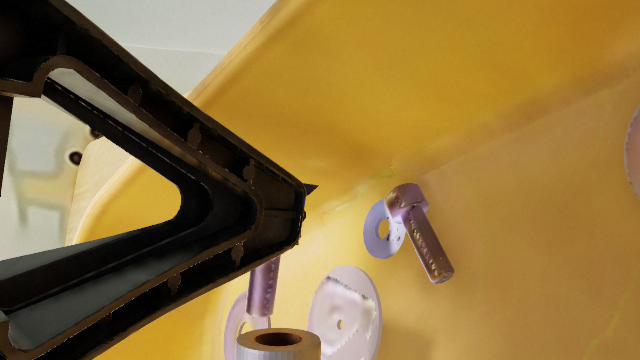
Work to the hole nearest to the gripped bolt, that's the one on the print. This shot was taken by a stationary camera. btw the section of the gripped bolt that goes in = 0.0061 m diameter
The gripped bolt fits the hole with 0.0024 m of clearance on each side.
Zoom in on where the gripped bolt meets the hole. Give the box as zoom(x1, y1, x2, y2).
zoom(200, 210, 350, 360)
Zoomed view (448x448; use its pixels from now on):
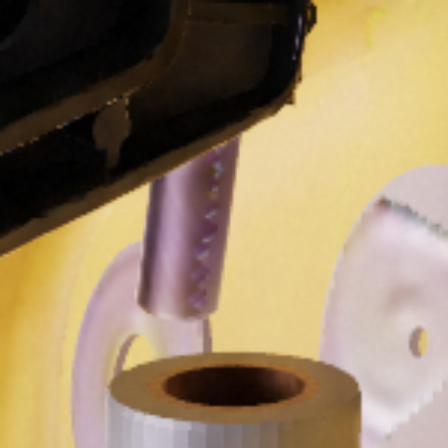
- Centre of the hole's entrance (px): x=234, y=385
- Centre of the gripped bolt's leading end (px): x=175, y=310
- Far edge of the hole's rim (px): x=233, y=365
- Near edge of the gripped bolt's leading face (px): x=174, y=323
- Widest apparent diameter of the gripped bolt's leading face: 84 px
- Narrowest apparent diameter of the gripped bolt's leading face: 23 px
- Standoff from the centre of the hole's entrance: 7 mm
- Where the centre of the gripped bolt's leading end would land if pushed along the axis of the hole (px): x=174, y=408
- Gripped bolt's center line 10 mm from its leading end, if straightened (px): x=177, y=175
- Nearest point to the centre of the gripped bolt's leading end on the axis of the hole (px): x=235, y=292
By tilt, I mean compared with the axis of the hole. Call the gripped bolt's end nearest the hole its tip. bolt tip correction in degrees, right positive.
7
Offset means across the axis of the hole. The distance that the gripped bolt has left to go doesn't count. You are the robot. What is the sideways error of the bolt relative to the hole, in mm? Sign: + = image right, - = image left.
-4 mm
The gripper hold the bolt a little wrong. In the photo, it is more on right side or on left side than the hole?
Left side
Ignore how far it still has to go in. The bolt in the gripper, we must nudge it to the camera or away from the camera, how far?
Away from the camera, 6 mm.
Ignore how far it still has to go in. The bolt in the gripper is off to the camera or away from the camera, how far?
To the camera, 6 mm.
